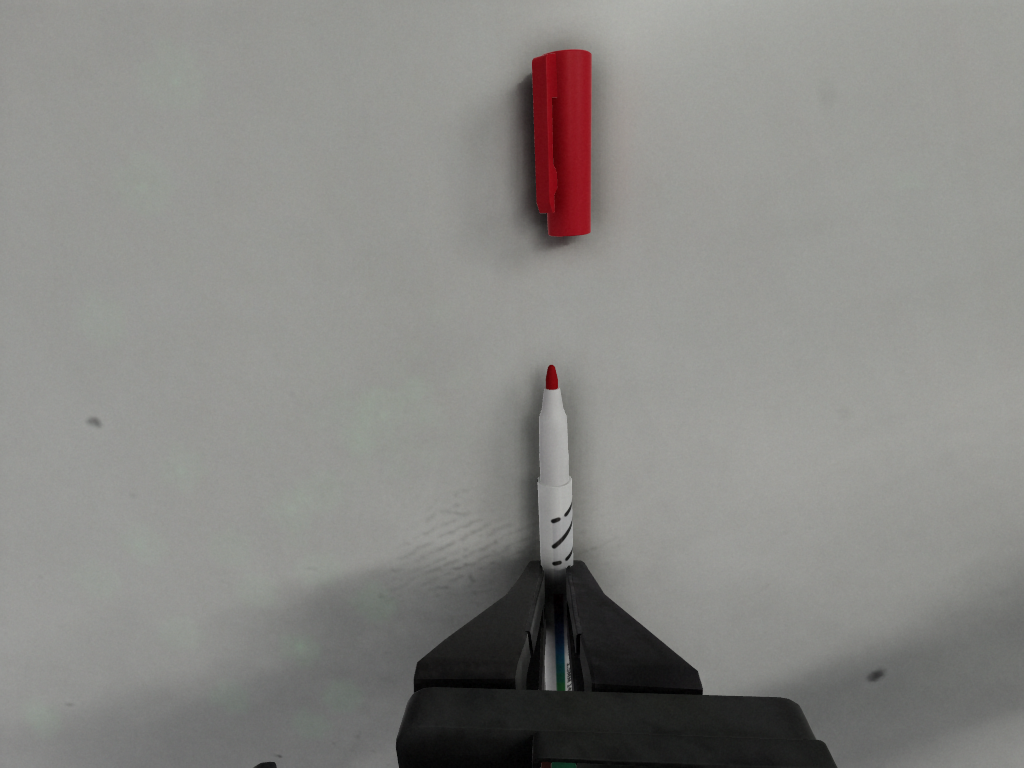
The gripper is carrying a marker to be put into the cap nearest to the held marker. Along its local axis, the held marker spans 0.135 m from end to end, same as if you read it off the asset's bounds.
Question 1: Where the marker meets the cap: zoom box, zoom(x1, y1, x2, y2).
zoom(390, 160, 670, 440)
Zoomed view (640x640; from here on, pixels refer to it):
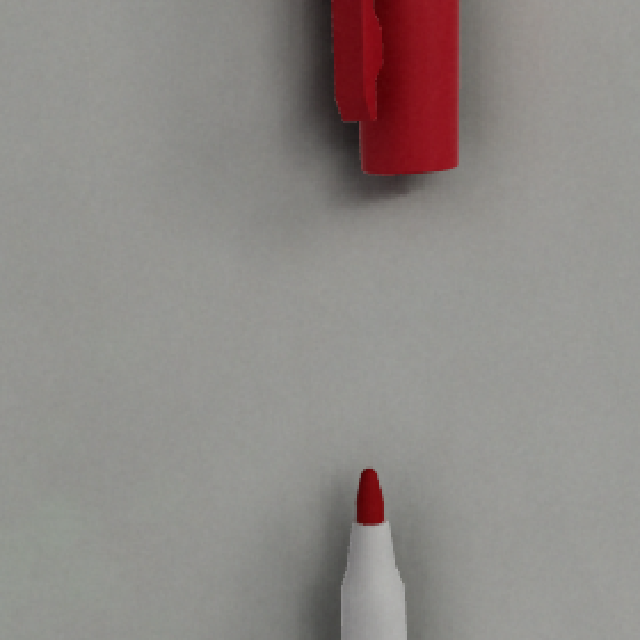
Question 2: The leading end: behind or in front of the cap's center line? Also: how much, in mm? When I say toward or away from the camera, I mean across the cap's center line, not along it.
Unclear from this view: probably between 12.0 mm in front and 1.0 mm in front. I'd look again from closer, or from another side.
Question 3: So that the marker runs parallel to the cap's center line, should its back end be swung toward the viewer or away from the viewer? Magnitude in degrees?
away, 2 deg
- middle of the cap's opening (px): [410, 169]
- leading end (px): [368, 468]
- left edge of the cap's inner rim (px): [367, 171]
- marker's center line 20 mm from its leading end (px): [373, 621]
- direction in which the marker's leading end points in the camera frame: [-0.05, -0.95, -0.32]
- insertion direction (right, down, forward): [-0.07, -0.93, -0.35]
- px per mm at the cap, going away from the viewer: 0.9
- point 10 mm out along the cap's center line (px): [412, 259]
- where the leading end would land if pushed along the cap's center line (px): [356, 174]
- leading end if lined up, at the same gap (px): [418, 459]
